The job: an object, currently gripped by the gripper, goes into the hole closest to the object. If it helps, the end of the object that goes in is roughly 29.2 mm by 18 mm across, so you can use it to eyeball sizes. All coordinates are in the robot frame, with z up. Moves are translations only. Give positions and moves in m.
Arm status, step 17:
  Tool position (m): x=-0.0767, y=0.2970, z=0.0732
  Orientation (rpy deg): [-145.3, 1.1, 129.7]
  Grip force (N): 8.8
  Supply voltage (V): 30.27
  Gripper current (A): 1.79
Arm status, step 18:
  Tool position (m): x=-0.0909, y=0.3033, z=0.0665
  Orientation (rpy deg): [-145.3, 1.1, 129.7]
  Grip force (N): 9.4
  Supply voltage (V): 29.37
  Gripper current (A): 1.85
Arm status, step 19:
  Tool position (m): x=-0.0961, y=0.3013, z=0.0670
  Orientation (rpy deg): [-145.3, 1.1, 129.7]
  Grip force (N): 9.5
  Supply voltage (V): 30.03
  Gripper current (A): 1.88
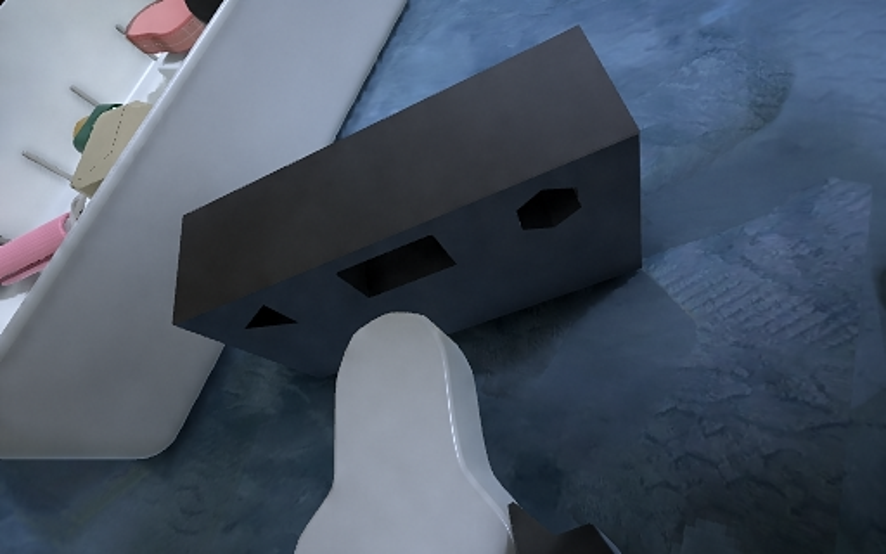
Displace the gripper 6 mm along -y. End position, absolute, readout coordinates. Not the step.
x=-0.0961, y=0.2953, z=0.0670
